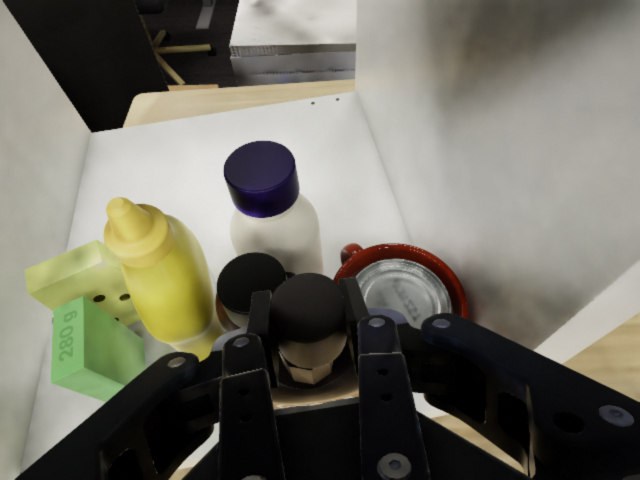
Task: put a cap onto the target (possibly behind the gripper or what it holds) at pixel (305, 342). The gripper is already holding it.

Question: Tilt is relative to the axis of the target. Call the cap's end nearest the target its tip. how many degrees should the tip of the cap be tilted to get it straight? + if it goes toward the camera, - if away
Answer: -3.6°
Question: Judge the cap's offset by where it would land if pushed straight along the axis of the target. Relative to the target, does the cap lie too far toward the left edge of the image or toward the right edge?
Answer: It lies too far toward the right edge.
